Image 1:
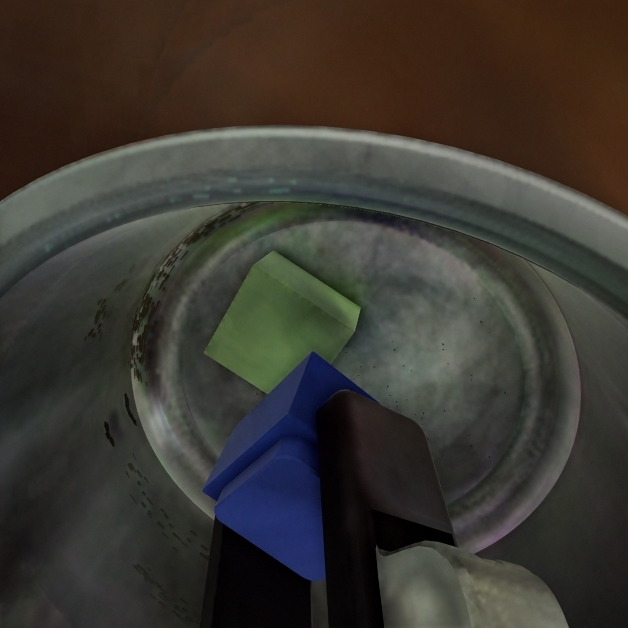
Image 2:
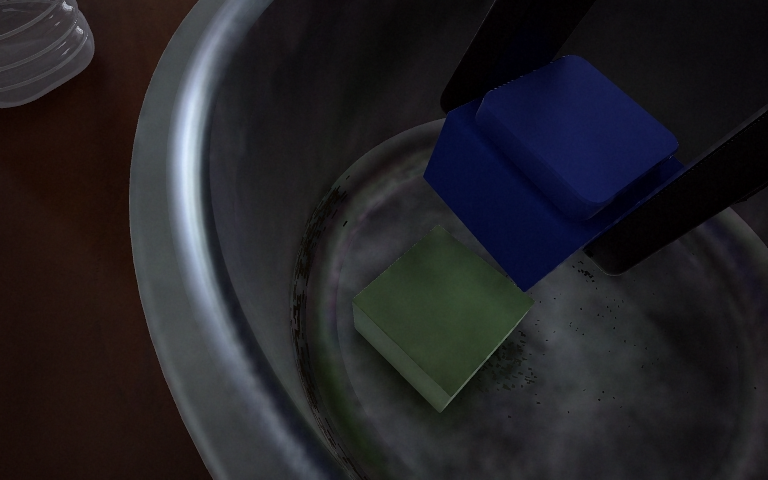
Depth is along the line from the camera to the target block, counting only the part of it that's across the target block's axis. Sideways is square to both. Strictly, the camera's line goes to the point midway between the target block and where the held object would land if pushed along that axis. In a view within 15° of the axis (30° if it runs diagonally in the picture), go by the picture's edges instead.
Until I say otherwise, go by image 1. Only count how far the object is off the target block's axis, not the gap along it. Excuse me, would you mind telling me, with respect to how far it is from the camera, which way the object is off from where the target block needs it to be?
Too far from the camera
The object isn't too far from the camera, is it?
Yes, it is.
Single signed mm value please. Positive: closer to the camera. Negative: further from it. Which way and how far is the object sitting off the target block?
-4
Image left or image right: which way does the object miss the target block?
Image right
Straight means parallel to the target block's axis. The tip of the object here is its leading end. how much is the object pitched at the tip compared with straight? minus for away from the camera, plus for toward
+8°
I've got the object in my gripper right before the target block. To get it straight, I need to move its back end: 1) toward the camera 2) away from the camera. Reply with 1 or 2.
1
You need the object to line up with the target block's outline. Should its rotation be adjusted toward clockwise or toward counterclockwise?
It should be adjusted toward counterclockwise.
